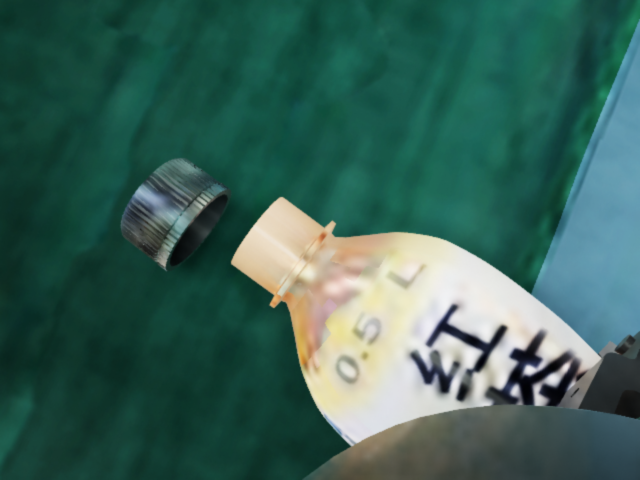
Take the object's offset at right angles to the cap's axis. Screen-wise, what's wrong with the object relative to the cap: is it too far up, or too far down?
It's too far up on the screen.

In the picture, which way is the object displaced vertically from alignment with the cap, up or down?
Up
